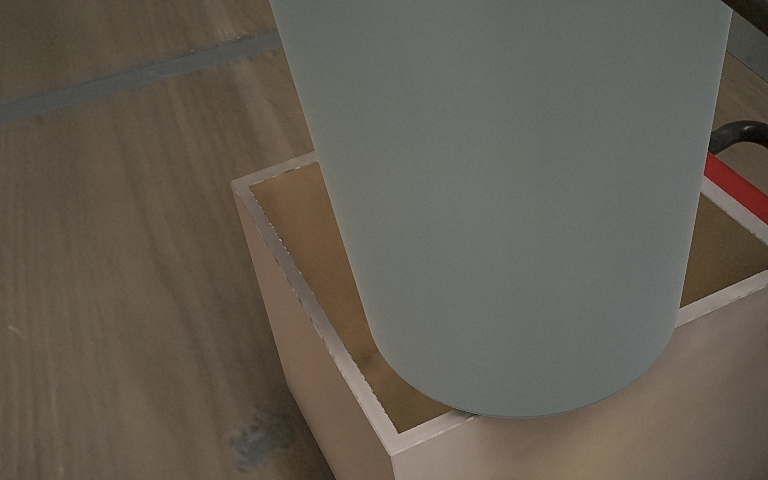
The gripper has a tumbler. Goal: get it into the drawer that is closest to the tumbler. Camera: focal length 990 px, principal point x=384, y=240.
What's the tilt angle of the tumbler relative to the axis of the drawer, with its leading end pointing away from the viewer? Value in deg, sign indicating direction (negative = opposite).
3

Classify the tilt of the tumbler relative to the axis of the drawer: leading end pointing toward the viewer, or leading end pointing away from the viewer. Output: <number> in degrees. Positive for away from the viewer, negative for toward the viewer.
3

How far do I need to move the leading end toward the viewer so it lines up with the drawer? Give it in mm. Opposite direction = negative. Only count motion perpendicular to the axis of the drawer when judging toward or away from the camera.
-33.2

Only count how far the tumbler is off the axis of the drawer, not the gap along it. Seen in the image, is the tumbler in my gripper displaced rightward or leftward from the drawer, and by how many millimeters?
Rightward, 5.8 mm

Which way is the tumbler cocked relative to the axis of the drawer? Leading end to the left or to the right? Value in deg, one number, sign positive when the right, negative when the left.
1
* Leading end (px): x=519, y=296
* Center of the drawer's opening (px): x=491, y=220
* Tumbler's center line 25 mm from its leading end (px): x=514, y=218
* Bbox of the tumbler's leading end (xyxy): [368, 194, 678, 421]
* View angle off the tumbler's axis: 43 degrees
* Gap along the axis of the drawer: 3.9 mm
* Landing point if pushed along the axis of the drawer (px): x=519, y=307
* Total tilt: 3 degrees
